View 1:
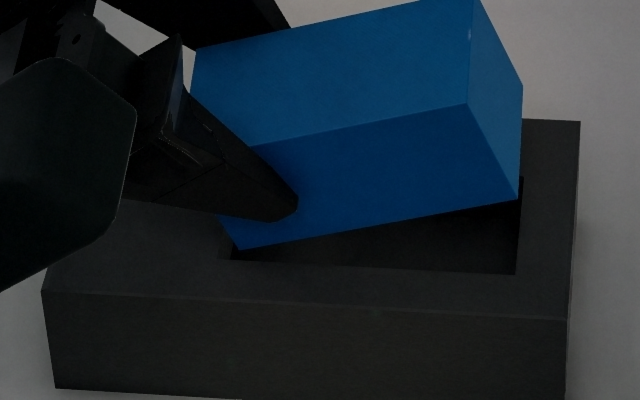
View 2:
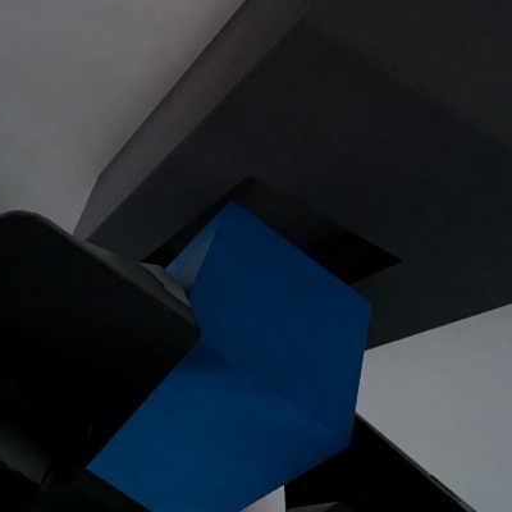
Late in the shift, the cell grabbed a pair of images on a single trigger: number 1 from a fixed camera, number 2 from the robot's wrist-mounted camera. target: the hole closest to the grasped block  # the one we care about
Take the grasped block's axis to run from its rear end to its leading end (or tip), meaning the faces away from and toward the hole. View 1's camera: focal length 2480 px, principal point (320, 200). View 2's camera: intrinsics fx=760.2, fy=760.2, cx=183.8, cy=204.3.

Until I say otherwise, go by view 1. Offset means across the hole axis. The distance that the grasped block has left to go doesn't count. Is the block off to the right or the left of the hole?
It's off to the right.
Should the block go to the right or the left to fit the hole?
It should go to the left.
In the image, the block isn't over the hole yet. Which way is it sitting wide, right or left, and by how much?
Right, 2.8 mm
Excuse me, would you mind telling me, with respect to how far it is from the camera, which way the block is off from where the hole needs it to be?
Too near the camera
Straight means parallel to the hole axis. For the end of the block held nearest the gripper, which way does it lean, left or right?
left
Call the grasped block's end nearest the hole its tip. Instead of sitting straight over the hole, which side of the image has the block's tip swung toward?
Right
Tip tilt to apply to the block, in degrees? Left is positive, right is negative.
+20°
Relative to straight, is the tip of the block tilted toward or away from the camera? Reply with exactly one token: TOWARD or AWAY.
AWAY
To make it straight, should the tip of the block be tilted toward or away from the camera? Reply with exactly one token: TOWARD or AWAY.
TOWARD
